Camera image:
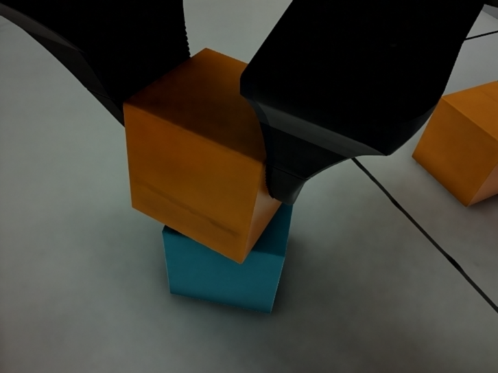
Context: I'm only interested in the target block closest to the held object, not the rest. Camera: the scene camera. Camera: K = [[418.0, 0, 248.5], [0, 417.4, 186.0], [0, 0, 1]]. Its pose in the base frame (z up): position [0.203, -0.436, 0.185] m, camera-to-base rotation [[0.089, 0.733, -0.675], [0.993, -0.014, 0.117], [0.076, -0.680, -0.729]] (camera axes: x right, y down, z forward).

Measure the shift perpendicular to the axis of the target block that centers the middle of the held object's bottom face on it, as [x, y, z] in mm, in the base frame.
[-1.8, 6.7, 0.0]

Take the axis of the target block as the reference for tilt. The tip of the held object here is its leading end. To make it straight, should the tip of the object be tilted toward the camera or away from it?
The tip should be tilted 2.6° away from the camera.

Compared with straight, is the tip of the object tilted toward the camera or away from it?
The tip is tilted 2.6° toward the camera.

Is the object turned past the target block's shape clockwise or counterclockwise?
clockwise

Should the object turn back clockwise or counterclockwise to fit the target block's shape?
counterclockwise

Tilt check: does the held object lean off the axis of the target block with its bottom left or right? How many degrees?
Left, 3.7 deg

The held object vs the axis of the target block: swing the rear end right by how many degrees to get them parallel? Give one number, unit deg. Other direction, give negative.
-3.7

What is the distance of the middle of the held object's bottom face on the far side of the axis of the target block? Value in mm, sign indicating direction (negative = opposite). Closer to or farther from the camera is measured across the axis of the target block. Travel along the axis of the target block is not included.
-2.4

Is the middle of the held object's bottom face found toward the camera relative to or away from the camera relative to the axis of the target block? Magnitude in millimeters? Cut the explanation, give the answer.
Toward, 2.4 mm

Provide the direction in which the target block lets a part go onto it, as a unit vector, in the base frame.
[0.00, 0.00, -1.00]

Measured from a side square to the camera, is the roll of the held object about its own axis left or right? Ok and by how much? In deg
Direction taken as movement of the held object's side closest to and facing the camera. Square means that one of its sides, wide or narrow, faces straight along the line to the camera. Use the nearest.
Left, 25.4 deg

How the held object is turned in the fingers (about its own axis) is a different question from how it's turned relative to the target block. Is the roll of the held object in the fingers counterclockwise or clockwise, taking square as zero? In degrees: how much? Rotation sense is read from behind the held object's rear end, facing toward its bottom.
Clockwise, 1.1 deg

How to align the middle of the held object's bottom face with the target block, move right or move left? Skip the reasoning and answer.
Right

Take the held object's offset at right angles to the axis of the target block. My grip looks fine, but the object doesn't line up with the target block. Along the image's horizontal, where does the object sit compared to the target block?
To the left of it.

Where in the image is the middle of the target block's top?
(235, 198)

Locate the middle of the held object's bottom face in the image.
(216, 197)

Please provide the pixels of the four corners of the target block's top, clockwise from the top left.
(195, 150), (299, 170), (285, 258), (160, 232)

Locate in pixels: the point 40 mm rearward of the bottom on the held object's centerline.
(229, 95)

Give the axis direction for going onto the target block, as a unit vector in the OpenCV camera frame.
[-0.08, 0.68, 0.73]

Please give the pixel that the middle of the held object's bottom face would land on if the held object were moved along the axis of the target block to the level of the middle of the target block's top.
(216, 202)

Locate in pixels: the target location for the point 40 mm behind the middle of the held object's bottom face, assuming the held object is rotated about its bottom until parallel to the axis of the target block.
(219, 98)
